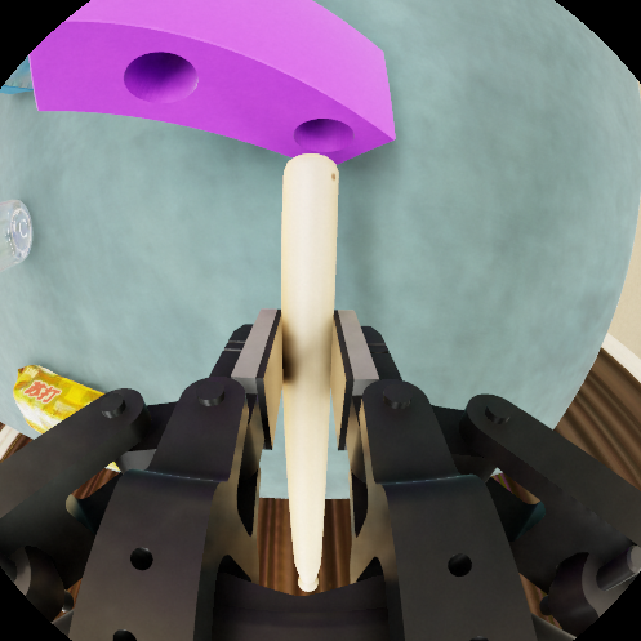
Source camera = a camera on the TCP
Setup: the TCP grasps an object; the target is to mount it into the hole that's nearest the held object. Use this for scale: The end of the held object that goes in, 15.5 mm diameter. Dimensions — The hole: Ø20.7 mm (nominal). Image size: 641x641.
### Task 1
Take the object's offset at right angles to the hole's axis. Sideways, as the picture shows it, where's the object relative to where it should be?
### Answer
Too far left
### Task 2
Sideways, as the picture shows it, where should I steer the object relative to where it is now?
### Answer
Further right
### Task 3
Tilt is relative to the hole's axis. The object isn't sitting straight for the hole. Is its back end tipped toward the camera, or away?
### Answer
Away
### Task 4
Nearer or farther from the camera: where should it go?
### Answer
farther
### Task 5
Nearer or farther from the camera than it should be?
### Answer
nearer
